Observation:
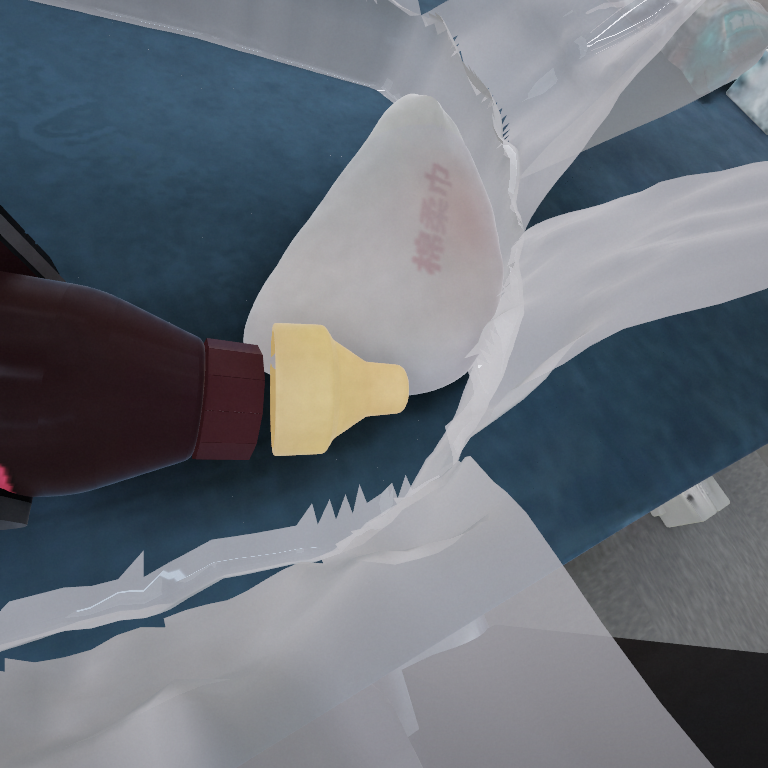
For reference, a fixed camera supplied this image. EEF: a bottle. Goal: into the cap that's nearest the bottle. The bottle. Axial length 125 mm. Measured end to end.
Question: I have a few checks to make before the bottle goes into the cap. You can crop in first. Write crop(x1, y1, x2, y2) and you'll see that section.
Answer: crop(0, 210, 400, 610)
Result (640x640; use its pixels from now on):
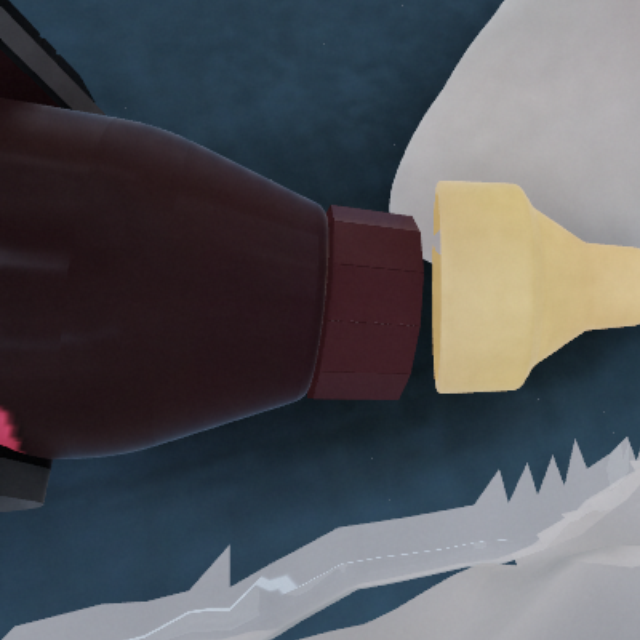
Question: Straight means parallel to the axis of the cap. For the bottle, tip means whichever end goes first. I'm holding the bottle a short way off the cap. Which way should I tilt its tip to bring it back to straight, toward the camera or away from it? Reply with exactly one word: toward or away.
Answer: toward
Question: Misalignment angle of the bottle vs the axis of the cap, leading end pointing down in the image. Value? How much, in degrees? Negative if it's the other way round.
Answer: 5
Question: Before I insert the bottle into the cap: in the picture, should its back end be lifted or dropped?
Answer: Dropped
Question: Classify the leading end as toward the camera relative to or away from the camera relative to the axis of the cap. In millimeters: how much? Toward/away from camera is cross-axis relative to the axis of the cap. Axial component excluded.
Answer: Can't tell exactly from this view: somewhere between 6.0 mm toward and 22.0 mm away. A closer look or another angle would help.
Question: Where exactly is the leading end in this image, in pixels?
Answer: (400, 308)
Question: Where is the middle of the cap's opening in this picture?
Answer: (436, 287)
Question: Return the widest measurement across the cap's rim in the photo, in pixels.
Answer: 191
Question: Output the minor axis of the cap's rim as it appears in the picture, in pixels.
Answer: 9
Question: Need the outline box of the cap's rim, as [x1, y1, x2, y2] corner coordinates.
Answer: [432, 191, 441, 382]
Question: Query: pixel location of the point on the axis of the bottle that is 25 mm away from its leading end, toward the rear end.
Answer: (261, 297)
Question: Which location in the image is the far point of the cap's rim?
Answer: (432, 288)
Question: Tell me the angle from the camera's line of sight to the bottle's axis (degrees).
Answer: 79
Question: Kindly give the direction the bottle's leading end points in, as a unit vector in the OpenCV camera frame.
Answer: [0.87, 0.10, 0.48]
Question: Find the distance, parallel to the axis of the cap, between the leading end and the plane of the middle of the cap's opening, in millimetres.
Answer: 7.0 mm
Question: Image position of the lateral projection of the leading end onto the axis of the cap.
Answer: (400, 287)
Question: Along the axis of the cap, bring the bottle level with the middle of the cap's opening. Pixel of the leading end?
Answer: (436, 307)
